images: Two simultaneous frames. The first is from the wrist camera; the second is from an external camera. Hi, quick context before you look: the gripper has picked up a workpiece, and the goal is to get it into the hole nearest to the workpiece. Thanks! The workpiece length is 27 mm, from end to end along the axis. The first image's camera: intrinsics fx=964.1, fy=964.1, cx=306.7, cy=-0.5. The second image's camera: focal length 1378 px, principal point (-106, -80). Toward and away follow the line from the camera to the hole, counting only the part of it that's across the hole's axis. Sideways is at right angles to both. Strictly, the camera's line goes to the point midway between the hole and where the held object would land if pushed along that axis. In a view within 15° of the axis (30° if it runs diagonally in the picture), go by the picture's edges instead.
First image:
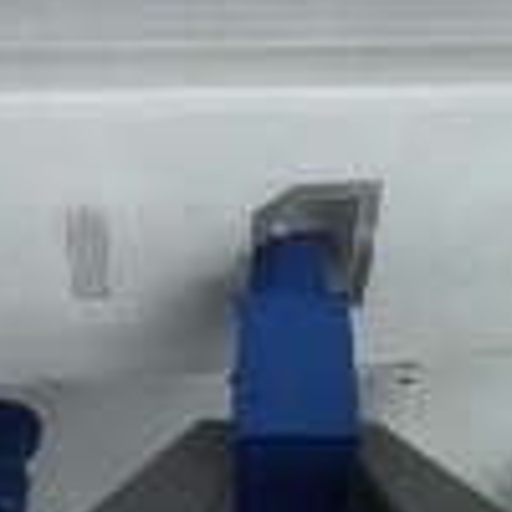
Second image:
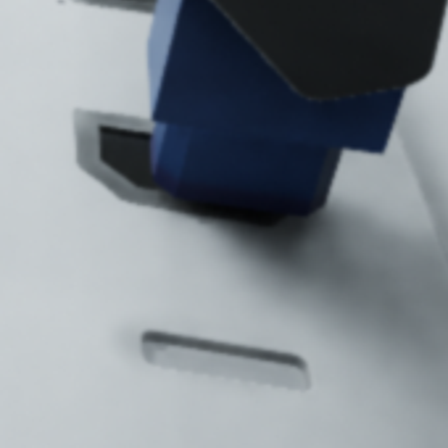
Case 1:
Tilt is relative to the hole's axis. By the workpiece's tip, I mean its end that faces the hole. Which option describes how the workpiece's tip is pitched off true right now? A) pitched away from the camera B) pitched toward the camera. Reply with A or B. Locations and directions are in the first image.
A
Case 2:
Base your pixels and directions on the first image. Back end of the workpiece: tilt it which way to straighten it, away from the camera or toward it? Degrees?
Away from the camera, 2°
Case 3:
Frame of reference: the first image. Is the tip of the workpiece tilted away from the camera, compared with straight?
Yes
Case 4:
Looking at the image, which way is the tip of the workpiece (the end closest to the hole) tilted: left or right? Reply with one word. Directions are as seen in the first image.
right
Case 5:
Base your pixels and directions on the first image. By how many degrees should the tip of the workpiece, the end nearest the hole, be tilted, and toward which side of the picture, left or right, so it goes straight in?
4° to the left
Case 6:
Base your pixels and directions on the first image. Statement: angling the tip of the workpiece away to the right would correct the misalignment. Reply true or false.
false
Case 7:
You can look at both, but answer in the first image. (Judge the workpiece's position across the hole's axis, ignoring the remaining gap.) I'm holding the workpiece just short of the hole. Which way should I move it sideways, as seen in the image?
Right.
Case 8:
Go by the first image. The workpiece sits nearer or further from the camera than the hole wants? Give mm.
Further, 3.5 mm.
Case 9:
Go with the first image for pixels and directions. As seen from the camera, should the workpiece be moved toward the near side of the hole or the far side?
near
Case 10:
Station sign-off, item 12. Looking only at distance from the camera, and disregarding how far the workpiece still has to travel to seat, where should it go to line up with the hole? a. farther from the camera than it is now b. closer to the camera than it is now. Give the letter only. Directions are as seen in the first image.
b
